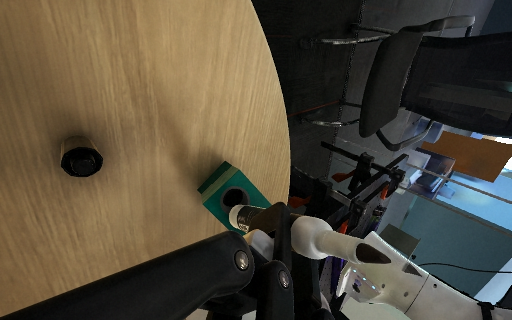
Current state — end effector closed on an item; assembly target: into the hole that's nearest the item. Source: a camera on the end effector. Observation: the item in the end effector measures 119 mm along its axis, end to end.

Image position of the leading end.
x=239, y=216
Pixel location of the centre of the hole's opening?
x=235, y=200
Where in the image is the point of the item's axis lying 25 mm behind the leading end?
x=253, y=220
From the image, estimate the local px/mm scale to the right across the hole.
1.2
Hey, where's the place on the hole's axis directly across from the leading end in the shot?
x=237, y=202
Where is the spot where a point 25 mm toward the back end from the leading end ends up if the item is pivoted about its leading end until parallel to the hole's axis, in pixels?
x=247, y=227
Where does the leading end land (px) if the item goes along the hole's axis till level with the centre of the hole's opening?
x=238, y=214
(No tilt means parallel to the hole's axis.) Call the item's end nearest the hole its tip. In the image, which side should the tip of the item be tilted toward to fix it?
Right
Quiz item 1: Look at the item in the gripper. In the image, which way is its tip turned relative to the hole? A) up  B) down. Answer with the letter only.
B
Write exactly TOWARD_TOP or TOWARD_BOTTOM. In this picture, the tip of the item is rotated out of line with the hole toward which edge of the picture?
TOWARD_BOTTOM
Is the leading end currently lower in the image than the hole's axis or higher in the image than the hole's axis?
lower
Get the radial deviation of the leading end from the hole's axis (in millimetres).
11.4
